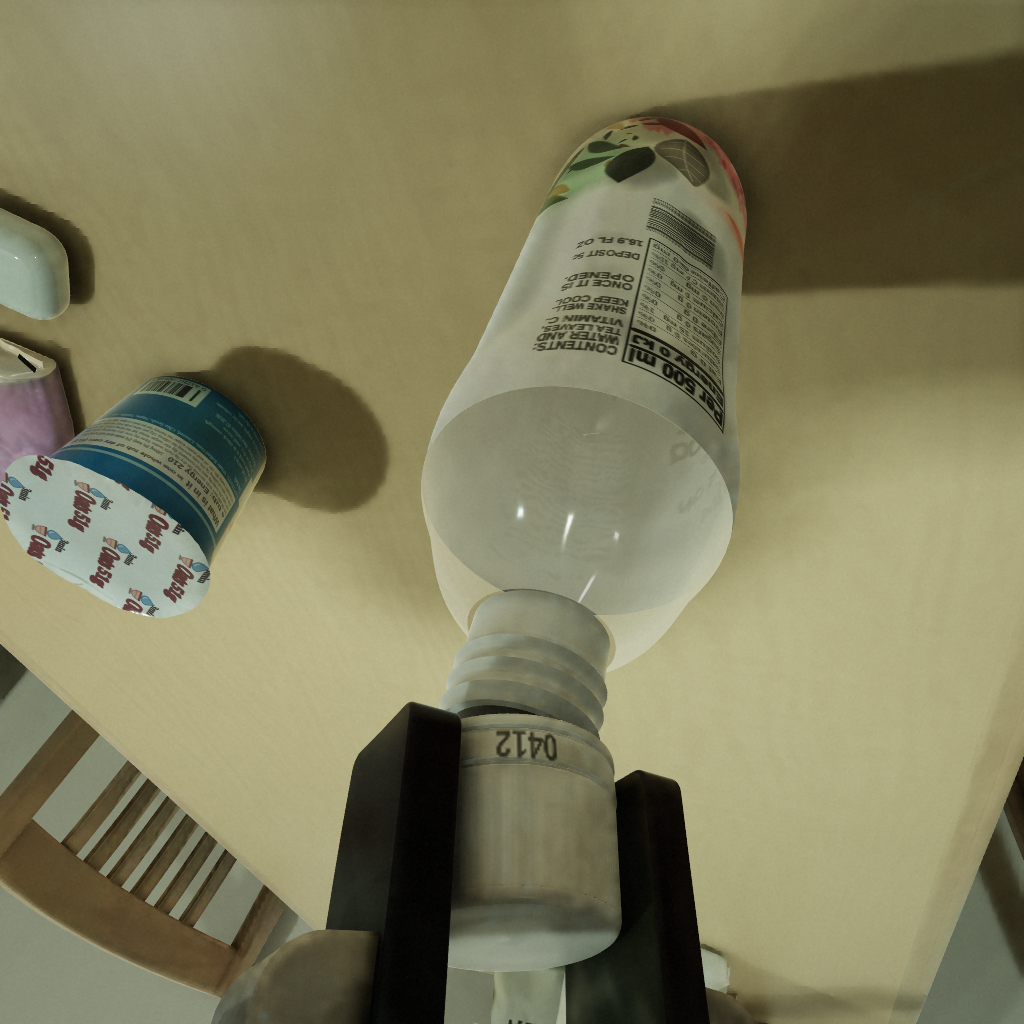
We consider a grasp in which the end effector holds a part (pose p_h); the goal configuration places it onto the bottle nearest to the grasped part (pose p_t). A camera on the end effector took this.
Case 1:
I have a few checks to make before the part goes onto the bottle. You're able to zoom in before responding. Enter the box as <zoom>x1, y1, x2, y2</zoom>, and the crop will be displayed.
<zoom>310, 540, 760, 990</zoom>
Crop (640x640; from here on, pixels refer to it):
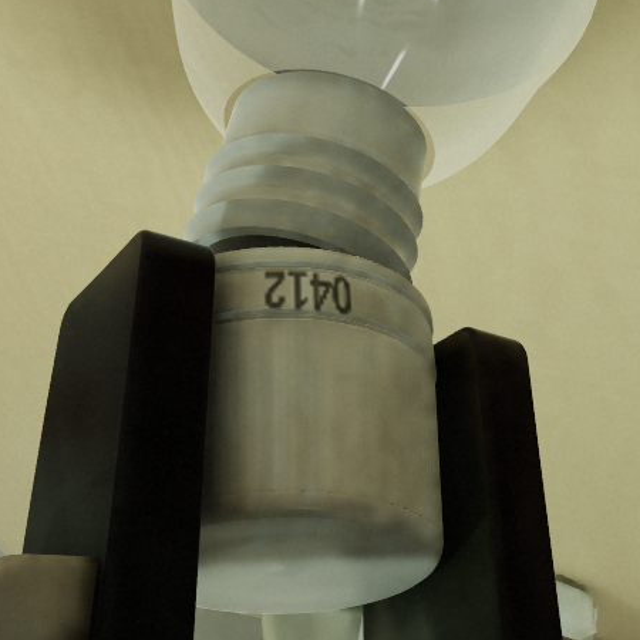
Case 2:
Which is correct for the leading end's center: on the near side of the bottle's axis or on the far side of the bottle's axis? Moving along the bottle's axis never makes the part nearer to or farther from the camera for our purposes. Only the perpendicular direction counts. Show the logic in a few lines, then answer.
Leading end at [278, 326], bottle at [290, 289]
Gap along the axis ≈ 6.1 mm
Pushed straight on, it lands at [291, 275]
Its miss has a component of 14.4 px to the near side
Scale that way ≈ 4.33 px/mm
Offset = 14.4 / 4.33 = 3.3 mm
=> near side
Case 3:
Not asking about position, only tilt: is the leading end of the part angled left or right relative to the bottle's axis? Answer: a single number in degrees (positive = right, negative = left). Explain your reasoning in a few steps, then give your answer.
Leading end at [278, 326]
20 mm back along its center line: [280, 528]
If it were straight, that would be at [228, 524]
The difference has a component of 51.6 px right
At about 10.8 px/mm, that's 51.6 / 10.8 = 4.8 mm
Its tail end leans asin(4.8 / 20) = 14° that way, so its leading end points left
=> -14
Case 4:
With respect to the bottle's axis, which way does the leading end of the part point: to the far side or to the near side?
far side
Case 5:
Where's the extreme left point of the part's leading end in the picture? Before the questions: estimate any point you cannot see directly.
[124, 319]
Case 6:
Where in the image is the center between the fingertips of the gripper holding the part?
[297, 321]
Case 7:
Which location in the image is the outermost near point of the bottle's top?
[304, 233]
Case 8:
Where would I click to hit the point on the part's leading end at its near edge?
[297, 244]
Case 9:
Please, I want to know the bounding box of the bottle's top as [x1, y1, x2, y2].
[183, 226, 400, 345]
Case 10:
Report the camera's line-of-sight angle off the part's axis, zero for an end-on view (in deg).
63 deg
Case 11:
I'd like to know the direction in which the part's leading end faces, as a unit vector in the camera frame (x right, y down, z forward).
[-0.02, -0.69, 0.72]
